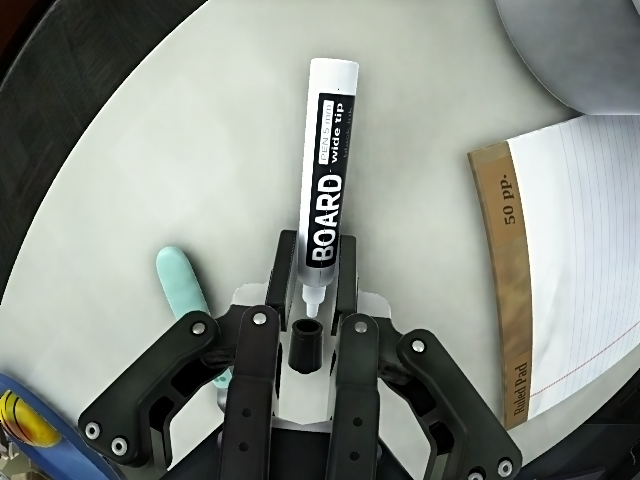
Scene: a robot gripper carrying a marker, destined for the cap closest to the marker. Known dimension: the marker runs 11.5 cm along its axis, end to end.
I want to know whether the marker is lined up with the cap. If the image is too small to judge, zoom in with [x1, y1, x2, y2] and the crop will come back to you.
[270, 260, 380, 370]
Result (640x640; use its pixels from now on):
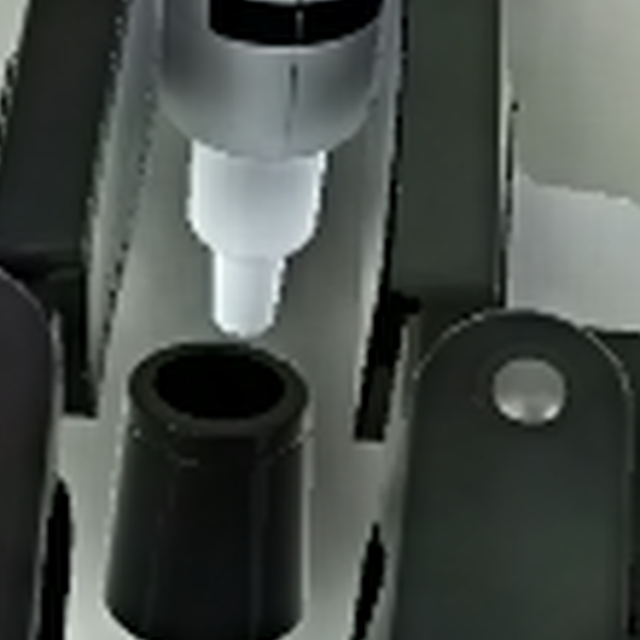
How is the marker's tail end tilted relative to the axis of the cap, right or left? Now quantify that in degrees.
right, 0.6°
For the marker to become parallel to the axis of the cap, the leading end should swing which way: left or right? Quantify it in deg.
right, 0.6°
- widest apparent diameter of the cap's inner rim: 130 px
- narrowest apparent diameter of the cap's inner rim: 68 px
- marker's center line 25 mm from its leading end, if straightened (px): [263, 55]
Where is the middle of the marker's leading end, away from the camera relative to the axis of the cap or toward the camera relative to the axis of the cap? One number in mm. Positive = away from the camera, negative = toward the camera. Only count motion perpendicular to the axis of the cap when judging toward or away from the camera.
6
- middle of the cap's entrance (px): [218, 385]
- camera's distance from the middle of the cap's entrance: 15.1 cm
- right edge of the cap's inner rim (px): [284, 390]
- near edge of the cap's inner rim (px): [216, 420]
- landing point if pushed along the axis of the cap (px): [240, 351]
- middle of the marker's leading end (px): [242, 323]
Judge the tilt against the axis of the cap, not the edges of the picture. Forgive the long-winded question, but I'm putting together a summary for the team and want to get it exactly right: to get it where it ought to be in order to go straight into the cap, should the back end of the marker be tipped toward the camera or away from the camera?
Away
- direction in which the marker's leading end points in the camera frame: [-0.08, 0.87, 0.48]
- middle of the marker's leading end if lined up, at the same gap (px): [220, 356]
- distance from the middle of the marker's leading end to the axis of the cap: 6 mm
